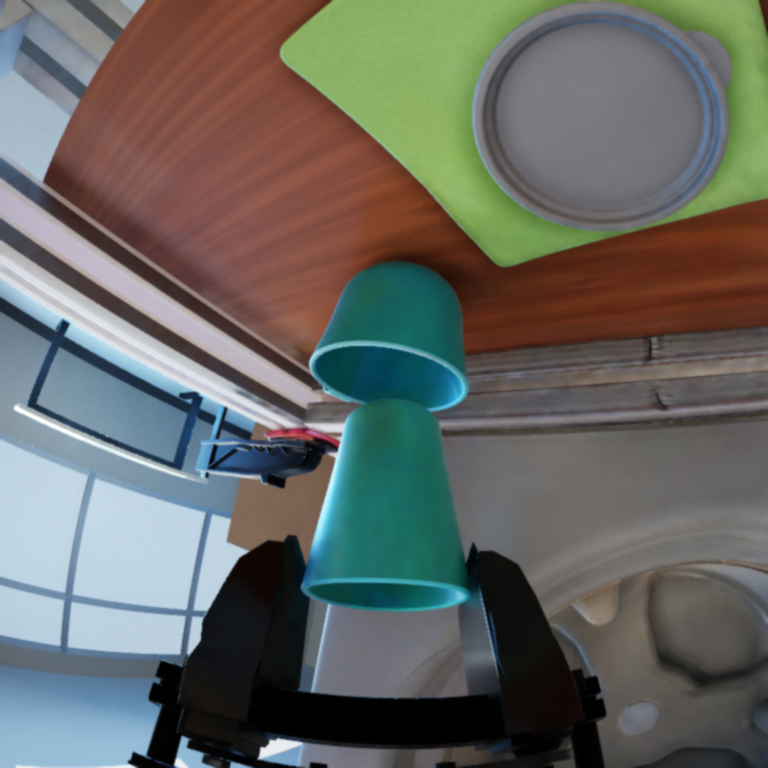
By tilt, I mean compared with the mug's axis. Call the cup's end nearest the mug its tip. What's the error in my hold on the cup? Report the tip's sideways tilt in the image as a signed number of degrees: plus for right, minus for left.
-6°
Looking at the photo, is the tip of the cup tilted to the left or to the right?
To the left.
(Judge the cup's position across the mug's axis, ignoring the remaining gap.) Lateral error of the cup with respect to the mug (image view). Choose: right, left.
Right
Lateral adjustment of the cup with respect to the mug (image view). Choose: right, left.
Left
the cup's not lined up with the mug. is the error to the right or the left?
to the right
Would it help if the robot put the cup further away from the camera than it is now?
Yes
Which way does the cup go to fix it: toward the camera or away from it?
Away from the camera, 11.8 mm.
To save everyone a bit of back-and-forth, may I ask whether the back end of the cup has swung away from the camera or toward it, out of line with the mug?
Toward
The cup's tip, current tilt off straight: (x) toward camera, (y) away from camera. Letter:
y
